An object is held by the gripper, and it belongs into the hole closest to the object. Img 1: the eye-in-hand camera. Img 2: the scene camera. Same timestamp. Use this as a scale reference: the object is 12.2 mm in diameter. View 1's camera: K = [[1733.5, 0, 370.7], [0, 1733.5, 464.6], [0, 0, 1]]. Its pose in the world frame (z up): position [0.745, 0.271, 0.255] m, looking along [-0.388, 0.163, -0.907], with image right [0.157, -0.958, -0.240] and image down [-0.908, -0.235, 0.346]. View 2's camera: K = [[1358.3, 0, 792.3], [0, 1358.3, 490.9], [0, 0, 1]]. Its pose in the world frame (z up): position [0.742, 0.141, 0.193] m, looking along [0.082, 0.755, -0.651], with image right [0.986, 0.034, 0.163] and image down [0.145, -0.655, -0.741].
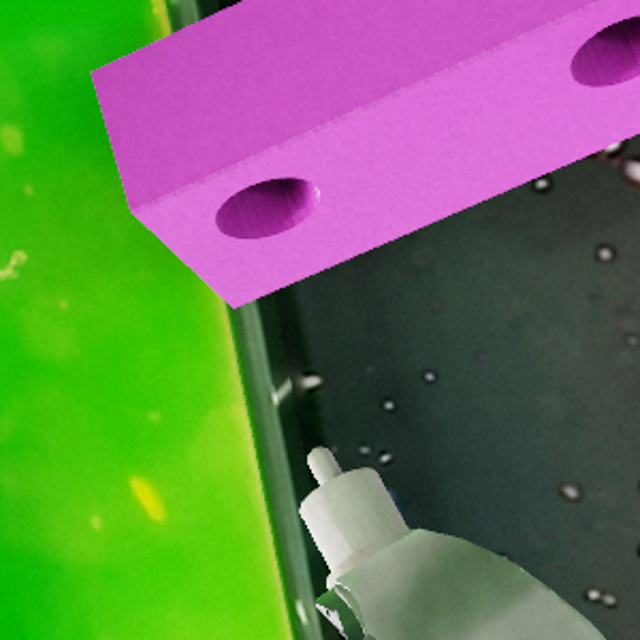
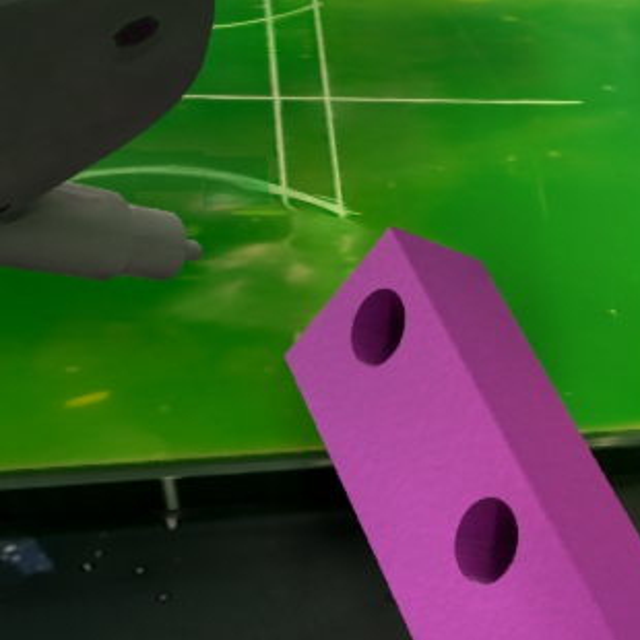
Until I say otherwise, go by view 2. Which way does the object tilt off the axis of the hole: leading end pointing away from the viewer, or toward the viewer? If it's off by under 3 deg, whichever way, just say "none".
away
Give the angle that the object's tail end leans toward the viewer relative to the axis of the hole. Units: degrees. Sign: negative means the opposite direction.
7
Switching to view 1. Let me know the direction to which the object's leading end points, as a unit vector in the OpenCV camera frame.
[-0.45, -0.82, 0.35]
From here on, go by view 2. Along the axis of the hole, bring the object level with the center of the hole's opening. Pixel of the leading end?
[375, 309]
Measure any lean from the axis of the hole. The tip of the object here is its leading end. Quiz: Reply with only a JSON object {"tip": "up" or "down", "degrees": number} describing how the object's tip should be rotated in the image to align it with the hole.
{"tip": "down", "degrees": 7}
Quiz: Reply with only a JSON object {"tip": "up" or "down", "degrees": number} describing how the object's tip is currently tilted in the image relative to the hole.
{"tip": "up", "degrees": 7}
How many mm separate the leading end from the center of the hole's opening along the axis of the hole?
32 mm
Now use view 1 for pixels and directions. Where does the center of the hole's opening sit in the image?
[268, 209]
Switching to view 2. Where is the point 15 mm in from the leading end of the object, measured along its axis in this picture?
[106, 236]
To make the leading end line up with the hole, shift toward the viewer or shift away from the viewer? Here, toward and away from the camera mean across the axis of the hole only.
toward
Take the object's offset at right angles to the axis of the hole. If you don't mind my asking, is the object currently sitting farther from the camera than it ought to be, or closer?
farther
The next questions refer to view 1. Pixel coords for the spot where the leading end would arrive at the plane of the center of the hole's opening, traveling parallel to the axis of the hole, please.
[241, 215]
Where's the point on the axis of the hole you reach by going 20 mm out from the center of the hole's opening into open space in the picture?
[313, 351]
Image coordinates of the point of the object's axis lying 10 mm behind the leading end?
[354, 521]
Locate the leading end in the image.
[314, 448]
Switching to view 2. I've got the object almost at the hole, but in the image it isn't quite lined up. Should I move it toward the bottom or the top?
bottom
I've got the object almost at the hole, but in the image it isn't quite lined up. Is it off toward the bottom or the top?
top
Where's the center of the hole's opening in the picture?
[377, 327]
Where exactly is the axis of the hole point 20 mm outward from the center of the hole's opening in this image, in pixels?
[273, 294]
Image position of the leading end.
[200, 252]
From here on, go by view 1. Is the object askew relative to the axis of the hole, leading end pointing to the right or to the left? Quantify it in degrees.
10 deg left
